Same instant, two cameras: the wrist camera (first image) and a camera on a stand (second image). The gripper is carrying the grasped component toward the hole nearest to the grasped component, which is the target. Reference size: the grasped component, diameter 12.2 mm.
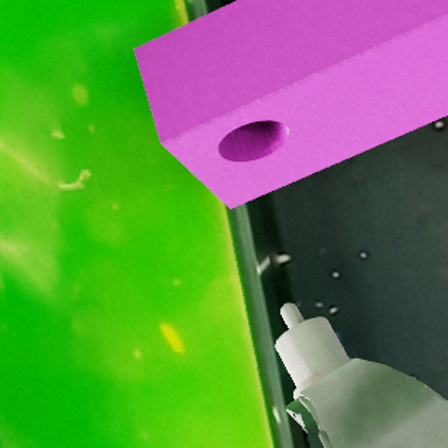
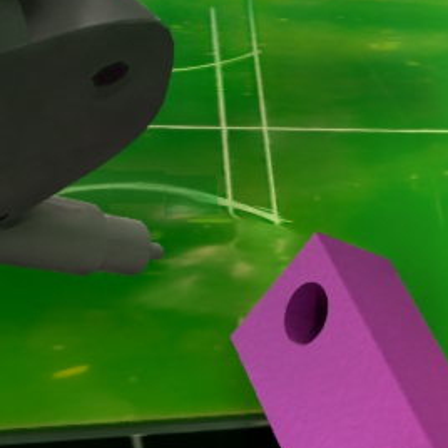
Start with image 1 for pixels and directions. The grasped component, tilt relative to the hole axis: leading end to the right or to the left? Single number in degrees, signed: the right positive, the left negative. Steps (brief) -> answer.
Leading end at (285, 304)
10 mm back along its center line: (312, 353)
If it were straight, that would be at (302, 357)
The difference has a component of 10.8 px to the right
At about 6.02 px/mm, that's 10.8 / 6.02 = 1.8 mm
Its tail end leans asin(1.8 / 10) = 10° that way, so its leading end points to the left
So: -10
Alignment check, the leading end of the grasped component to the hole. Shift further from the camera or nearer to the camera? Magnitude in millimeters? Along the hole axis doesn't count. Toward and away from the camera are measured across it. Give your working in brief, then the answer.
Image 1: leading end at (285, 304), hole at (253, 141)
Image 2: leading end at (162, 252), hole at (305, 313)
Let g be the gap along the axis, d the offset away from image 1's camera, and s the offset to the right in image 1
s ≈ -3.3 mm
In image 1 it looks 27.5 mm out along the axis: 0.87 g + 0.5 d = 27.5
In image 2 it looks -2.7 mm across the axis (down is positive): 0.69 d + 0.72 s = -2.7
Solving: g = 31.9 mm, d = -0.5 mm
So: 0.5 mm further
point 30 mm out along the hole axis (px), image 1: (300, 289)
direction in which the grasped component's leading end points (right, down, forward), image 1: [-0.45, -0.82, 0.35]
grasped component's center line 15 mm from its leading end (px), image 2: (86, 239)
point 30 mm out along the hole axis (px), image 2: (173, 272)
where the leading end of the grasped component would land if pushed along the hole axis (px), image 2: (304, 299)
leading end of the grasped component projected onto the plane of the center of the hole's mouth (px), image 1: (235, 145)
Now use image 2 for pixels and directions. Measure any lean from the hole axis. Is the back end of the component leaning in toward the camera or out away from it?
toward
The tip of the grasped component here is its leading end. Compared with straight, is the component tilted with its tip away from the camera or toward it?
It's tilted with its tip away from the camera.
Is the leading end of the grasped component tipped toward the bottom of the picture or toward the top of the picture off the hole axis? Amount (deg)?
7° up
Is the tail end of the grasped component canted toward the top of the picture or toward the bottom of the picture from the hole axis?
down
